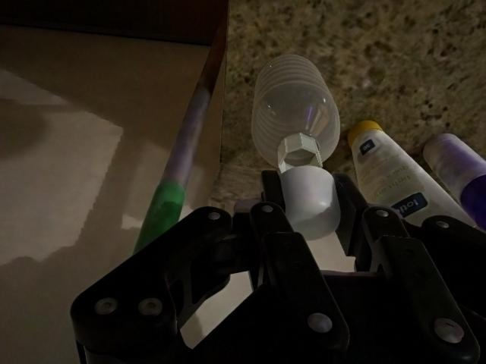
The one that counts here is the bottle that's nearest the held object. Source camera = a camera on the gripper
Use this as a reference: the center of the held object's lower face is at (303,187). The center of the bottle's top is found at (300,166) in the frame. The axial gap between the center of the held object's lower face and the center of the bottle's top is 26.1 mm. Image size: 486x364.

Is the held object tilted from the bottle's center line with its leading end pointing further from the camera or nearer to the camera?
nearer
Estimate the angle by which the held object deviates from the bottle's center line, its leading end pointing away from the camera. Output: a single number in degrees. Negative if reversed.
-16.1
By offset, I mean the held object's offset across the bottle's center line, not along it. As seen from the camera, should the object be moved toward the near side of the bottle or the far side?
far
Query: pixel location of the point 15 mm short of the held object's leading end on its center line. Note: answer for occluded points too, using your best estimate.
(307,212)
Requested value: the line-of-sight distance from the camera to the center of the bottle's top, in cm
19.6 cm
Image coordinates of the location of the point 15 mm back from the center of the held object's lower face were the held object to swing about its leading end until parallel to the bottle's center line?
(306,205)
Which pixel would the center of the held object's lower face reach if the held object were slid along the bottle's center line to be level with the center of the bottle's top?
(300,163)
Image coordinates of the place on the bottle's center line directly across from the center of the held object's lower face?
(304,191)
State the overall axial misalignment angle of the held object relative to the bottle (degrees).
16.1
